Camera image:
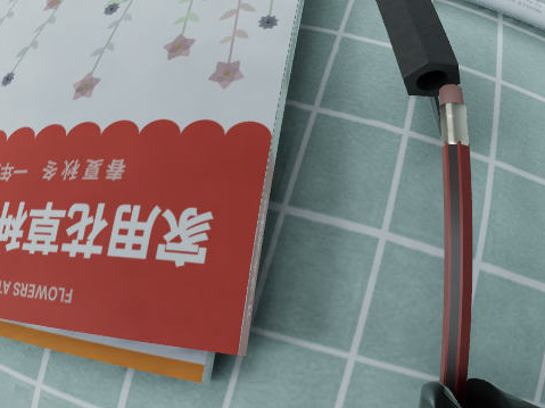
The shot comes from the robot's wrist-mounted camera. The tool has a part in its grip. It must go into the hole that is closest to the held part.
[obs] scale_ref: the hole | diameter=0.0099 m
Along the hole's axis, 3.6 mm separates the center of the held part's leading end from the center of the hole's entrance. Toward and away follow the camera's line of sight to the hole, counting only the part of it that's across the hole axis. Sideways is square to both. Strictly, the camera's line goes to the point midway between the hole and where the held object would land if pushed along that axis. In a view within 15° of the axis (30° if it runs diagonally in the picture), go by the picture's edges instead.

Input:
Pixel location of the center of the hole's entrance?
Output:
[432, 80]

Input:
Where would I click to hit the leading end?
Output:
[450, 87]

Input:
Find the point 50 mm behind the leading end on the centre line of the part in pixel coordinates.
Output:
[458, 263]

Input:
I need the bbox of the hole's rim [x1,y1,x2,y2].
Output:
[416, 70, 449, 90]

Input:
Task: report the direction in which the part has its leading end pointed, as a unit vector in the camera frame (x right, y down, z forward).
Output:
[-0.01, -0.99, -0.12]

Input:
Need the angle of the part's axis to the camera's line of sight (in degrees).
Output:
67°

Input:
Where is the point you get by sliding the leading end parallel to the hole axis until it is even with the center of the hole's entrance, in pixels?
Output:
[447, 77]

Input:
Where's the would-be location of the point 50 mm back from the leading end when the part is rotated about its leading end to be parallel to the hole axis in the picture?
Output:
[497, 257]

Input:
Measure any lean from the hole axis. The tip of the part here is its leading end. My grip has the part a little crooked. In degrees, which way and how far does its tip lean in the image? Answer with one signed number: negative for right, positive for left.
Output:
-13°

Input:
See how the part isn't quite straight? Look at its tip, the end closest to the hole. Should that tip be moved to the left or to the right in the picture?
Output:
Left

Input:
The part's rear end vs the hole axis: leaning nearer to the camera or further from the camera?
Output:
Further

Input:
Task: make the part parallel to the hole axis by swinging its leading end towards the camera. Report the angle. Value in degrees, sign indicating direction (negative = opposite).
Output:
-9
